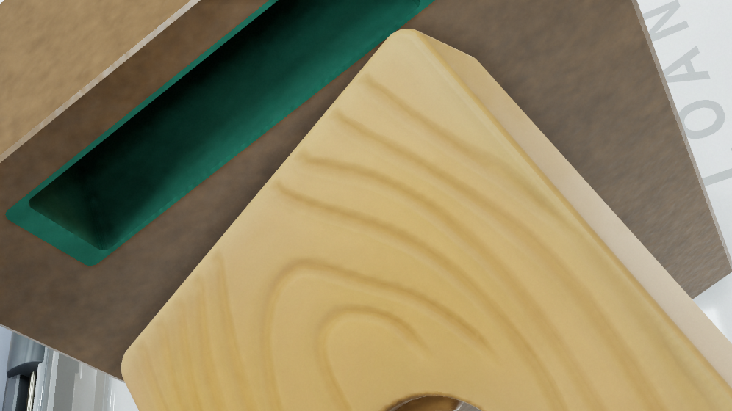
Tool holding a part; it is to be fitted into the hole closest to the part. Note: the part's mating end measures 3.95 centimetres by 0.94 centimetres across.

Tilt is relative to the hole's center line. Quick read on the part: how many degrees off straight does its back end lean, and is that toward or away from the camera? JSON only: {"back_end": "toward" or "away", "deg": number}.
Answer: {"back_end": "away", "deg": 13}
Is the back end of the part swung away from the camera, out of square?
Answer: Yes
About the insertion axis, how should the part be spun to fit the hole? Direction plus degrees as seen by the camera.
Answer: CW 18°
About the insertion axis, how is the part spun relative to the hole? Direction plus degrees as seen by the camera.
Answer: CCW 18°
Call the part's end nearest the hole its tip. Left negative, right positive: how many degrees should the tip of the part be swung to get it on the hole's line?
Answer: 6°
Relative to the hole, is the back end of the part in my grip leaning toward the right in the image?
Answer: Yes
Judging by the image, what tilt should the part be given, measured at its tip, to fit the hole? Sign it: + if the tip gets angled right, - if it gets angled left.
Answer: 6°
